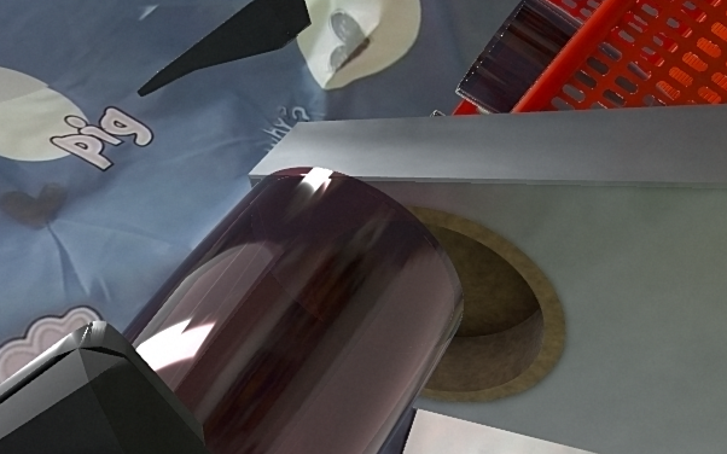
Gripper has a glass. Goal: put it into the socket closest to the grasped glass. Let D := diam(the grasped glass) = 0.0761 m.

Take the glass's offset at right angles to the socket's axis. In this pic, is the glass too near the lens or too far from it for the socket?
Too near

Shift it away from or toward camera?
Away

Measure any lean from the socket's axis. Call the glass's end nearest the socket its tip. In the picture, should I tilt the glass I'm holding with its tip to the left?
Yes

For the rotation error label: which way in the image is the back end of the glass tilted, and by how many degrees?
Left, 7°

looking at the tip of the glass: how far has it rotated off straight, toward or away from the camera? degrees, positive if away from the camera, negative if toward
-9°

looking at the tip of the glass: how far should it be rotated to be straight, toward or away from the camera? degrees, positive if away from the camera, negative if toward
+9°

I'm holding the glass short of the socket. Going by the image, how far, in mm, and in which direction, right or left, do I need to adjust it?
27.6 mm, right

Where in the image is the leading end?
(342, 268)

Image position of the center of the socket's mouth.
(415, 314)

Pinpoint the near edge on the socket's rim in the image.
(463, 234)

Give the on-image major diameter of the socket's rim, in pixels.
241

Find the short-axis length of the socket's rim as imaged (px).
159

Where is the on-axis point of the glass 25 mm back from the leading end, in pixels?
(300, 323)

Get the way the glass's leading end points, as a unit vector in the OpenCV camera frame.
[0.59, -0.64, 0.49]

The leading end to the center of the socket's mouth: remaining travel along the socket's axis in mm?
13.2 mm

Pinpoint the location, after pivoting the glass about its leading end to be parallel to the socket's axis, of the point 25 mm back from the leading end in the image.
(311, 321)

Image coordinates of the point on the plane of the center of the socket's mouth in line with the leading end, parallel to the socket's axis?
(356, 244)
